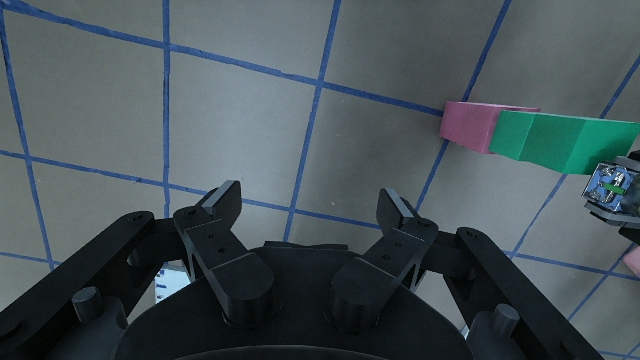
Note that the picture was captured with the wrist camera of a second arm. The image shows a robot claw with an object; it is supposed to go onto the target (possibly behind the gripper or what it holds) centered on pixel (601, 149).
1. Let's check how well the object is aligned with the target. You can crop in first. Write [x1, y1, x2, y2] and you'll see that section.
[440, 60, 640, 260]
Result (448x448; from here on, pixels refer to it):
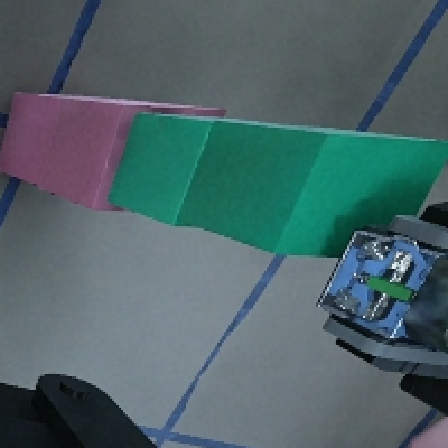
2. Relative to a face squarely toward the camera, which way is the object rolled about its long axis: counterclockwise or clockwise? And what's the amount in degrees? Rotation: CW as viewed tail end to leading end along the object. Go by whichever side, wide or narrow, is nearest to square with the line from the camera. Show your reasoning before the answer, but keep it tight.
Across its leading end, its midline runs from (342,306) to (386,223)
Square to the camera, that would run from (330,305) to (398,224)
So it's rolled about 20° counterclockwise
Final answer: counterclockwise, 20 deg
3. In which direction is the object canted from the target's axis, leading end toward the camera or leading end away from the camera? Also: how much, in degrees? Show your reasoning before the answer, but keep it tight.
Leading end at (363,266)
20 mm back along its center line: (432,290)
If it were straight, that would be at (428,287)
The difference has a component of 6.3 px away from the camera
At about 2.51 px/mm, that's 6.3 / 2.51 = 2.5 mm
Its tail end leans asin(2.5 / 20) = 7° that way, so its leading end points toward the camera
Final answer: toward, 7 deg
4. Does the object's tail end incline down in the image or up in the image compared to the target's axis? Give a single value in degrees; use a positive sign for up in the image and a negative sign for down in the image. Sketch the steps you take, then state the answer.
Leading end at (363,266)
20 mm back along its center line: (432,290)
If it were straight, that would be at (428,287)
The difference has a component of 2.2 px down in the image
At about 3.29 px/mm, that's 2.2 / 3.29 = 0.7 mm
Its tail end leans asin(0.7 / 20) = 2° that way, so its leading end points up in the image
Final answer: -2
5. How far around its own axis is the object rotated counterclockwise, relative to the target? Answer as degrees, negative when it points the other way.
6
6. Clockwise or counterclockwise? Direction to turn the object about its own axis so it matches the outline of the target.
clockwise
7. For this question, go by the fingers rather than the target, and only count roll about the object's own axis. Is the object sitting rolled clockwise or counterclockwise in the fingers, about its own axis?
counterclockwise
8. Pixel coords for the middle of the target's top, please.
(362,200)
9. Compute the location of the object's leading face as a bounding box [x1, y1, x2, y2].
[312, 220, 417, 309]
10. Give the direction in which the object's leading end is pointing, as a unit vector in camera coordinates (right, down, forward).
[-0.12, -0.42, 0.90]
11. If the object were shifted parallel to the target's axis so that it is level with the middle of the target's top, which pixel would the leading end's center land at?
(333,256)
